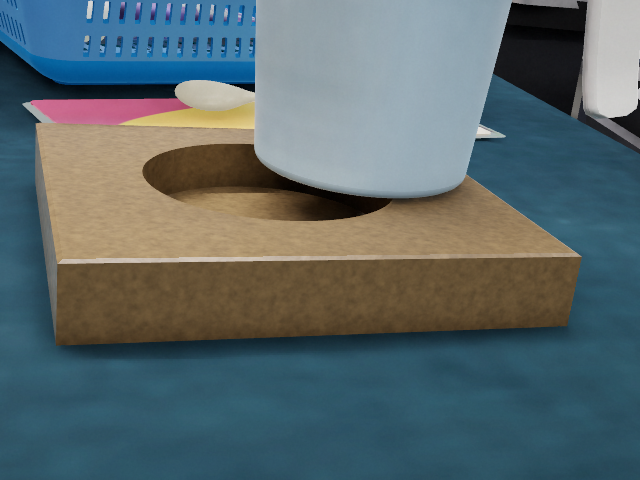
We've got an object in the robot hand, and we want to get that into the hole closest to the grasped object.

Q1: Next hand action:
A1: Shift the object 25.4 mm left and 18.5 mm to the near side. Then guide it straight in.
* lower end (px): (358, 165)
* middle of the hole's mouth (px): (269, 178)
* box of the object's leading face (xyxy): [255, 136, 462, 200]
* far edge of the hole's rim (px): (277, 146)
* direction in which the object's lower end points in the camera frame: [-0.12, 0.93, 0.35]
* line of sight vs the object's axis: 74 deg
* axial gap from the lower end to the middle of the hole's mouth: 1.3 mm
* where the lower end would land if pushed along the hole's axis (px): (358, 169)
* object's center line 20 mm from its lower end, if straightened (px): (367, 100)
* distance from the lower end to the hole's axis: 31.4 mm
